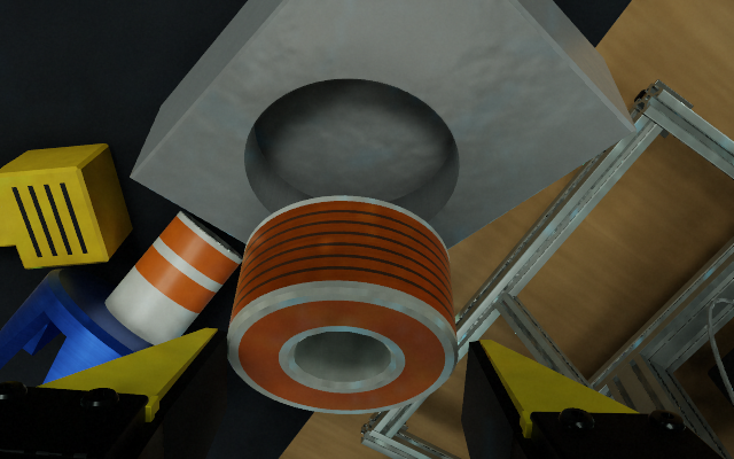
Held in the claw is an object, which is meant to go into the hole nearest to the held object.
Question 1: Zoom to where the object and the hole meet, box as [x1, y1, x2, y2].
[140, 0, 550, 410]
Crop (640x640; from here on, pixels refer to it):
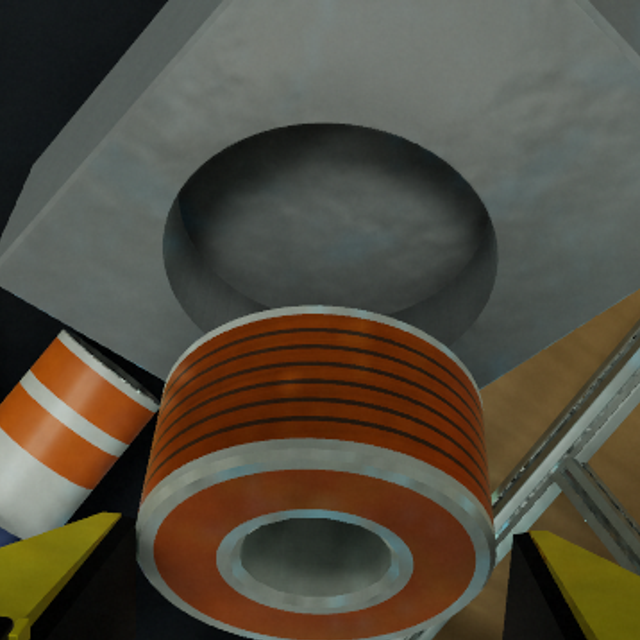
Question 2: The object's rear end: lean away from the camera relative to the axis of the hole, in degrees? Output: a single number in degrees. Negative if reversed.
0
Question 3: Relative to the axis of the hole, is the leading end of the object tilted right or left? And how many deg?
0°
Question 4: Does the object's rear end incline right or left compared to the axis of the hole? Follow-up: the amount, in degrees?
0°
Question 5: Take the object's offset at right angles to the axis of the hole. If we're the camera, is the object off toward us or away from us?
away from us
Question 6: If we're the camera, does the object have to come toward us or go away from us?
toward us
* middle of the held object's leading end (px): [322, 417]
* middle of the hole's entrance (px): [330, 268]
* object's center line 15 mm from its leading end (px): [318, 507]
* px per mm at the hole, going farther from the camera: 5.3
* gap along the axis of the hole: 18.6 mm
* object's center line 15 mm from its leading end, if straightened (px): [317, 507]
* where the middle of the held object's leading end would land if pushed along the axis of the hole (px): [328, 323]
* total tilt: 1°
